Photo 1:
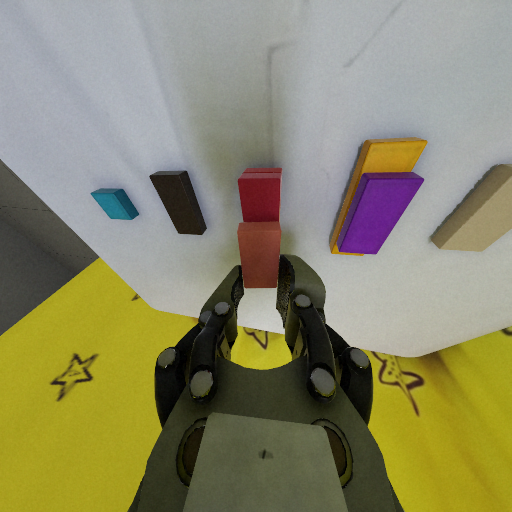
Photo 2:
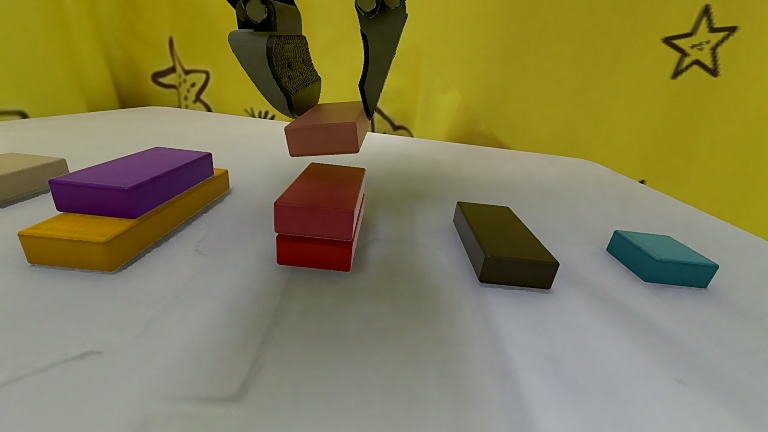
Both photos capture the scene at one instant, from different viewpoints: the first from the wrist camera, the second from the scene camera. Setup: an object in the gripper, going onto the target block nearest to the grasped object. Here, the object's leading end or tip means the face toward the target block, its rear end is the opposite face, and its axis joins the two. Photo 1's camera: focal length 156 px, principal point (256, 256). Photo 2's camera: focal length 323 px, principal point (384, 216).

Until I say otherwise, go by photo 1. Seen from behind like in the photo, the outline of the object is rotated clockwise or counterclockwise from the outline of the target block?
clockwise
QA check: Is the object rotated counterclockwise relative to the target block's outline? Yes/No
No
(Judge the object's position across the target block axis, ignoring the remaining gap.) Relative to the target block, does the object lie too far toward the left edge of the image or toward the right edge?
It lies too far toward the right edge.
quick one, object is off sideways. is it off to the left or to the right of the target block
to the right
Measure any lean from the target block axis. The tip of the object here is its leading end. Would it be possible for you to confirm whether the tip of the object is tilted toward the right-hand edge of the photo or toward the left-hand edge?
It is tilted toward the left-hand edge.
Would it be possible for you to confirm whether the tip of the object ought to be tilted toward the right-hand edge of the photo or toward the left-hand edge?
It ought to be tilted toward the right-hand edge.
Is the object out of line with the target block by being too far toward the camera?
No
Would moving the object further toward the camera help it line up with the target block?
Yes
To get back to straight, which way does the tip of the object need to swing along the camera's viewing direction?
Toward the camera
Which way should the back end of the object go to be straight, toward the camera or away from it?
Away from the camera, by 7°.
